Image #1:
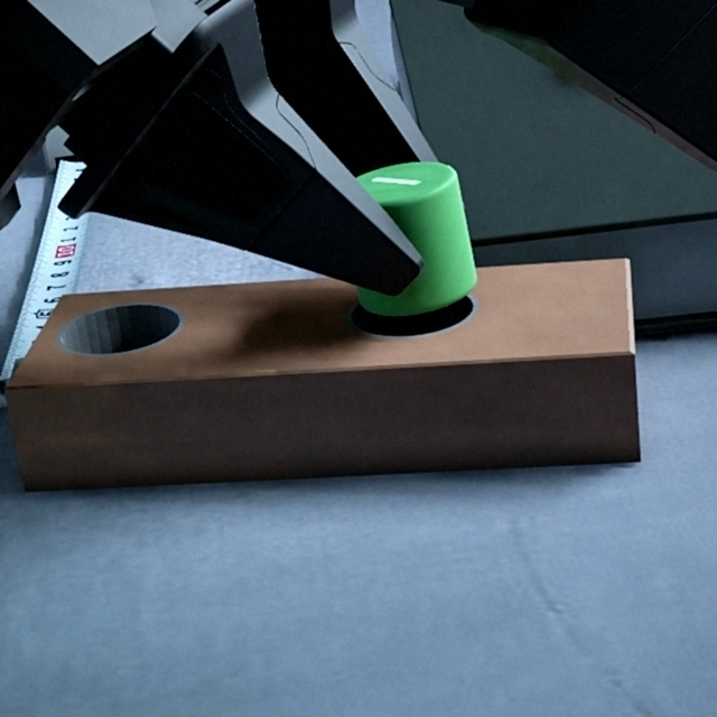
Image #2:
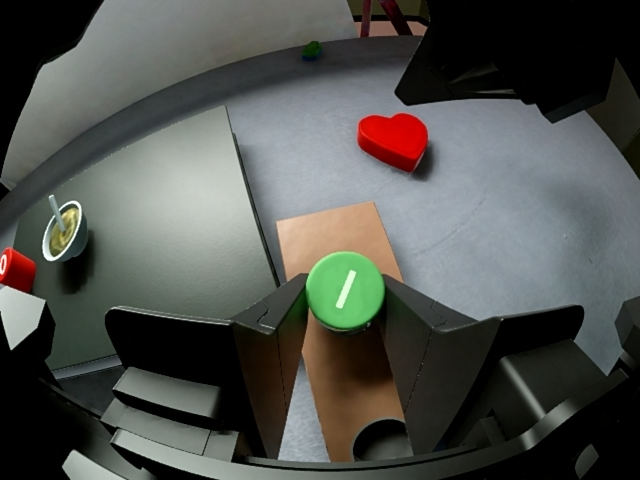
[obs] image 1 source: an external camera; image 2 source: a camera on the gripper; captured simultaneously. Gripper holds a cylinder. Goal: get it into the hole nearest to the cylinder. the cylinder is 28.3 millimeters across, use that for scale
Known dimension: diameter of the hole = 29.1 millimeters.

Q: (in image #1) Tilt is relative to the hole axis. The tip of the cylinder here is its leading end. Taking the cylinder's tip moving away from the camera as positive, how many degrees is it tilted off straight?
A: -2°

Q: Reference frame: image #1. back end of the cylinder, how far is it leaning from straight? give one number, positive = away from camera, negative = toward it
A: +2°

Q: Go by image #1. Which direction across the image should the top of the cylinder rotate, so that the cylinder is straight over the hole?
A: Right

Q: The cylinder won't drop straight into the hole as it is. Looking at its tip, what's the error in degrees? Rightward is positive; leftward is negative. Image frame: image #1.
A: +5°

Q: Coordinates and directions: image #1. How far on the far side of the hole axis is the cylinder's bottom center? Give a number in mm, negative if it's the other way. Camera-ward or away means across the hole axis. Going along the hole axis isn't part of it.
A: 2.3

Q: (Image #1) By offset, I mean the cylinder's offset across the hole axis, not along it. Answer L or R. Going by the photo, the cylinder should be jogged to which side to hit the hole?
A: L

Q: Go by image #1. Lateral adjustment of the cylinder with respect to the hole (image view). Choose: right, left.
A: Left
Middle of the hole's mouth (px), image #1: (412, 311)
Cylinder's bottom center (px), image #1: (418, 293)
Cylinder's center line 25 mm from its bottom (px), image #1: (398, 195)
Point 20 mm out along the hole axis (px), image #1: (403, 232)
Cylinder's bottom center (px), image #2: (341, 300)
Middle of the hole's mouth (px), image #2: (346, 303)
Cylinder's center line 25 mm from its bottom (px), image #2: (345, 290)
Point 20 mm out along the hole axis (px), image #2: (350, 292)
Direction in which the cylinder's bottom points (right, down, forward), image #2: [0.01, 0.35, 0.94]
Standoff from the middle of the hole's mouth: 3.3 mm
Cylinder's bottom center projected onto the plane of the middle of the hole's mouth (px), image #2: (340, 301)
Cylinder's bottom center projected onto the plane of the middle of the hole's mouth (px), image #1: (420, 306)

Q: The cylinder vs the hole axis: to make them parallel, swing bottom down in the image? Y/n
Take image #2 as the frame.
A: Yes

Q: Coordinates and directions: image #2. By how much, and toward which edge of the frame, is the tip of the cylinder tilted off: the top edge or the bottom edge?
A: 5° toward the top edge
